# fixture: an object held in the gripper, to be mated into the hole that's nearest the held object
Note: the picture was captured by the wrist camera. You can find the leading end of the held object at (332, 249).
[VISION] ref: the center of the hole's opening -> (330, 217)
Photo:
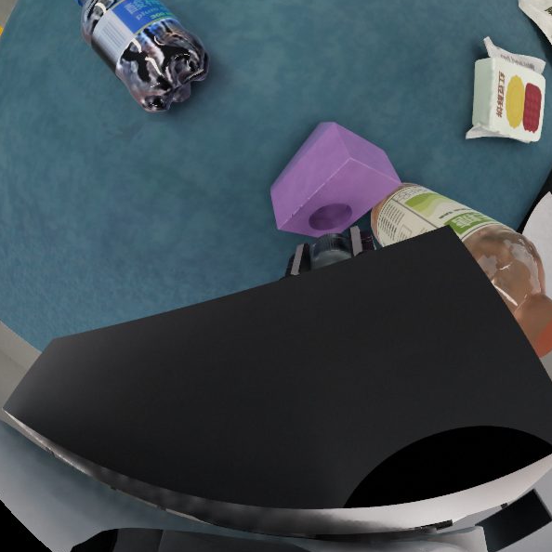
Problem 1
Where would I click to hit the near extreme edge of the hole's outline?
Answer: (327, 205)
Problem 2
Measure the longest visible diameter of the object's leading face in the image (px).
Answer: 46
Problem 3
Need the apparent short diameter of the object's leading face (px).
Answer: 33
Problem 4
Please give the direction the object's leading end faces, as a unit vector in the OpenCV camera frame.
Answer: [-0.05, -0.64, 0.77]
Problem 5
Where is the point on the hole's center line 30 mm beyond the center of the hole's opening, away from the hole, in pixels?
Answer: (342, 254)
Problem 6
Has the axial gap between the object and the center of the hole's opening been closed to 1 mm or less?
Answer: no
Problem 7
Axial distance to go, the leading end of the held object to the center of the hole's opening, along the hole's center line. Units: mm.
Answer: 21.1 mm
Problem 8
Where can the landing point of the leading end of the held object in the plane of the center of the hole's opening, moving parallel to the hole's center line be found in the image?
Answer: (324, 224)
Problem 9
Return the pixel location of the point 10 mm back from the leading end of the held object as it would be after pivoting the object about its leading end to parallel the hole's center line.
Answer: (336, 262)
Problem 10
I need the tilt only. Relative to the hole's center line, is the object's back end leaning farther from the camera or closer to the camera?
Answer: closer
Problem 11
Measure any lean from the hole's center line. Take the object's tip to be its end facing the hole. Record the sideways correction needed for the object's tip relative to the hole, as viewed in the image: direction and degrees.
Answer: Left, 7.2°
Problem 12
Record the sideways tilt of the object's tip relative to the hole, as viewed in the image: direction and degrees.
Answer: Right, 7.2°
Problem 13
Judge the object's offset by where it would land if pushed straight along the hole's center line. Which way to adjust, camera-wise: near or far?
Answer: Near.
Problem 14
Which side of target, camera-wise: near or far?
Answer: Far.
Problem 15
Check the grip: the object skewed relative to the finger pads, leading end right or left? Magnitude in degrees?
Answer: 0.3° right
